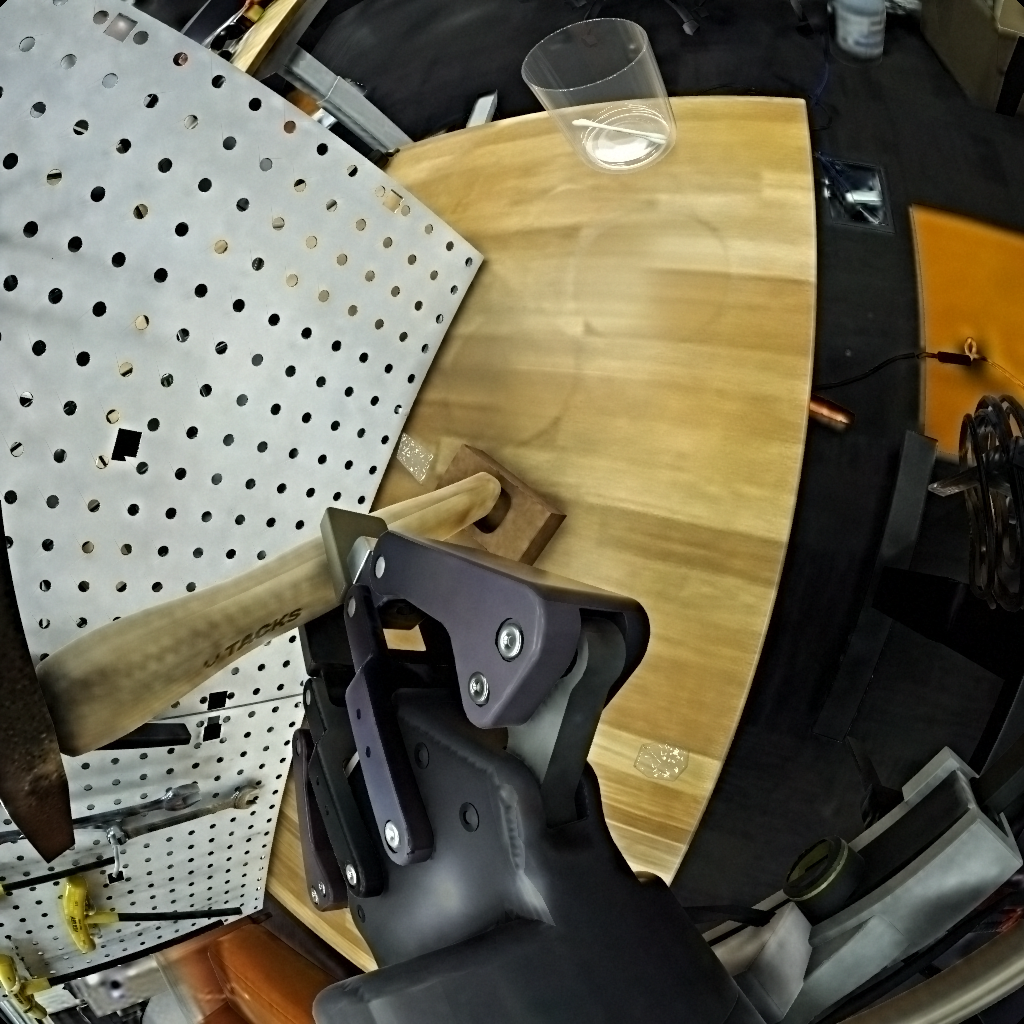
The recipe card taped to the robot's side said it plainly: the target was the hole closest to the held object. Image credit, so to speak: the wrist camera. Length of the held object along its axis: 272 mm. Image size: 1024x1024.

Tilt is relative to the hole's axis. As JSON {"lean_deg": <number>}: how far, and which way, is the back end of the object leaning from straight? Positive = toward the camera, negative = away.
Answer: {"lean_deg": 13}
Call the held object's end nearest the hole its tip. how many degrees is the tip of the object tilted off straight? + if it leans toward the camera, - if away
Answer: -13°
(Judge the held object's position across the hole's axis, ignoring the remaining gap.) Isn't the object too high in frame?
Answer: Yes
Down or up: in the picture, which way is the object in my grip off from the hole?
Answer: up
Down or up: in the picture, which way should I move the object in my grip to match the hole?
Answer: down
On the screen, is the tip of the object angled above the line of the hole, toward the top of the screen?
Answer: Yes
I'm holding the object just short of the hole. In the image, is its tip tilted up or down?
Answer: Up
